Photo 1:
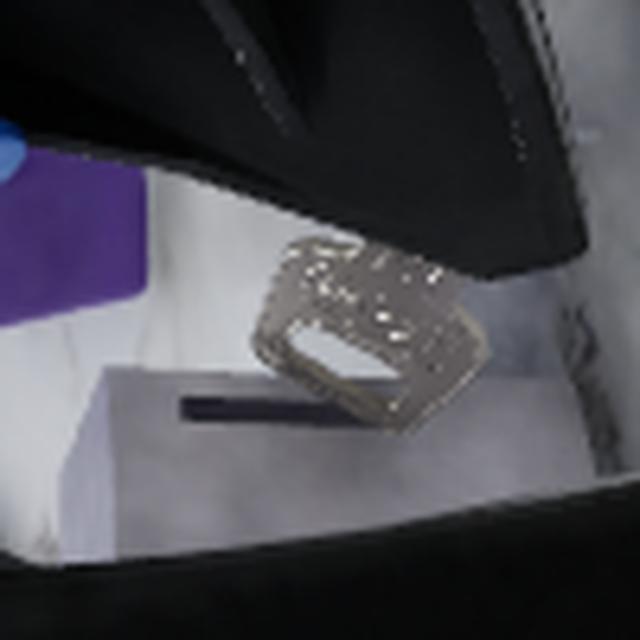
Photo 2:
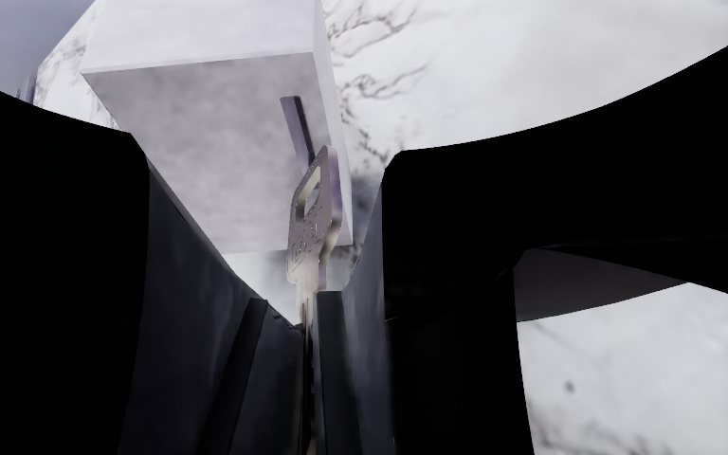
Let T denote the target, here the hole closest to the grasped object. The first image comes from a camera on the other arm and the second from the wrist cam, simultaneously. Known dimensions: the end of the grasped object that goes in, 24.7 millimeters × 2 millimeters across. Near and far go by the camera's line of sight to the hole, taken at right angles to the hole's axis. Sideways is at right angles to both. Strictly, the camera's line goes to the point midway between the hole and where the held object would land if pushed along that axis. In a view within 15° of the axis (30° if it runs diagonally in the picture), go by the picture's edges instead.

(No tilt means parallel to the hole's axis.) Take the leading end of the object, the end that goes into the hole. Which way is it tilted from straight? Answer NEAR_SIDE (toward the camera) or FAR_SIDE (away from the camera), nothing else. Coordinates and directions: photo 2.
NEAR_SIDE
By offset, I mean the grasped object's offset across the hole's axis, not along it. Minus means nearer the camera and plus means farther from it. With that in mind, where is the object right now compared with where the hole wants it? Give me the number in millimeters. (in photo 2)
+3 mm
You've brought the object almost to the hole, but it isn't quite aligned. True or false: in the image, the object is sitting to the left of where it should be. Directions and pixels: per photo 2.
False
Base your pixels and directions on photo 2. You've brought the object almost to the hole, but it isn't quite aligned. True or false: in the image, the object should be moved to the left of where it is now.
True
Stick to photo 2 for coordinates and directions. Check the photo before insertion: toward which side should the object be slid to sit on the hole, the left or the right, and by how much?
The left, 2 mm
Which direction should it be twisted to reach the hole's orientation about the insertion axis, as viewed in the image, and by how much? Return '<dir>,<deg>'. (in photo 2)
counterclockwise,29.0
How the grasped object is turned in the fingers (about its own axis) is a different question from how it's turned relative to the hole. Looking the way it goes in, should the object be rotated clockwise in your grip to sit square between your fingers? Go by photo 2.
No
